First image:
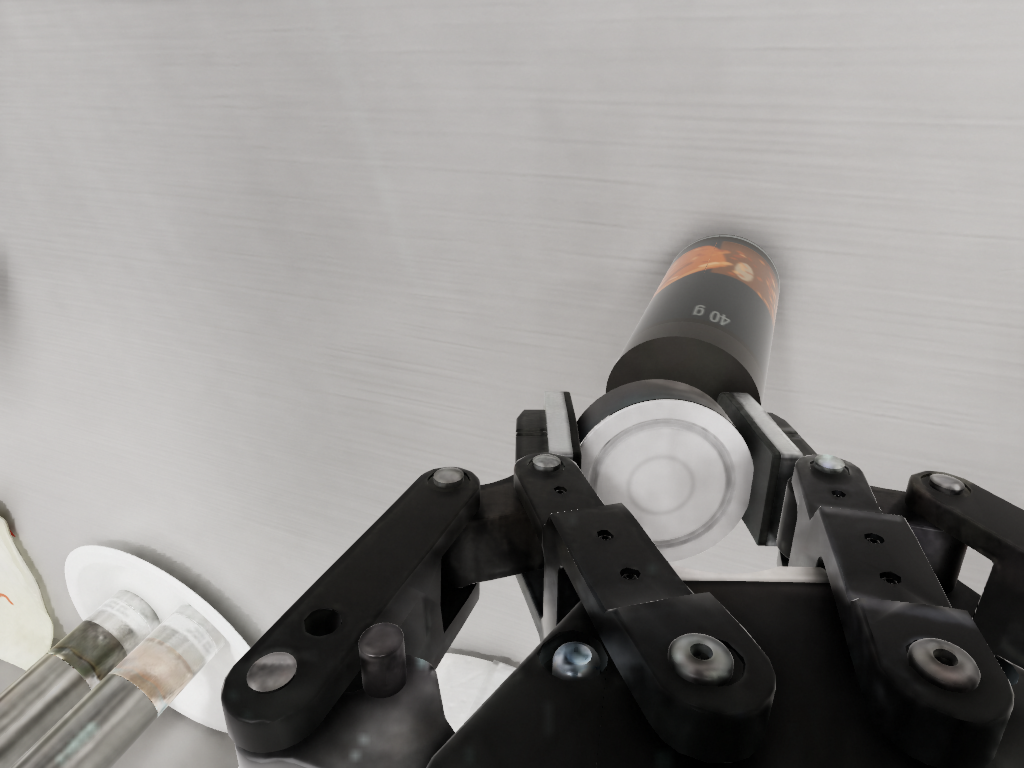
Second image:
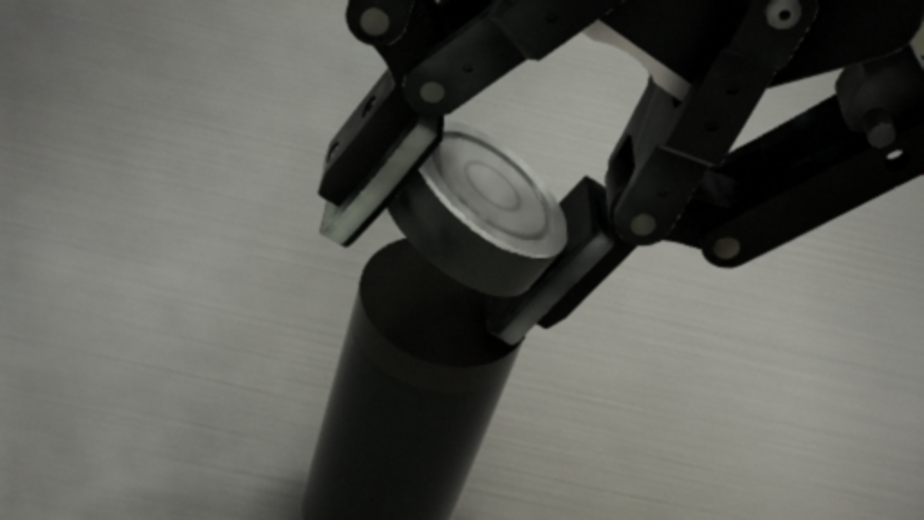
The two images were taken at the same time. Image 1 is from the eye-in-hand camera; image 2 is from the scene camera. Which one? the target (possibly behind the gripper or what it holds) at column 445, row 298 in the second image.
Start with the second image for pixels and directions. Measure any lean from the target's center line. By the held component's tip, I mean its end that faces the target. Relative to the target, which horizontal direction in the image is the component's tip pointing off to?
Left
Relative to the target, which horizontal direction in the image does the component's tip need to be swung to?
Right
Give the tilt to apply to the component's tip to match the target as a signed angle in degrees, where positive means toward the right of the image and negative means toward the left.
+19°
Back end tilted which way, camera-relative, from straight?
Away from the camera.
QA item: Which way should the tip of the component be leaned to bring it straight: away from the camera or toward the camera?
The tip should be leaned 14° away from the camera.
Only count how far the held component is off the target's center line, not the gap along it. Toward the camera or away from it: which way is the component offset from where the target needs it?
Toward
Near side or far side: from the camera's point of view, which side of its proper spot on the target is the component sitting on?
Near side
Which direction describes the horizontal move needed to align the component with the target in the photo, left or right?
Right
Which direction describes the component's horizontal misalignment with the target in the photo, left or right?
Left
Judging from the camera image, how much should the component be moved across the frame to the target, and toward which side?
2.4 mm toward the right
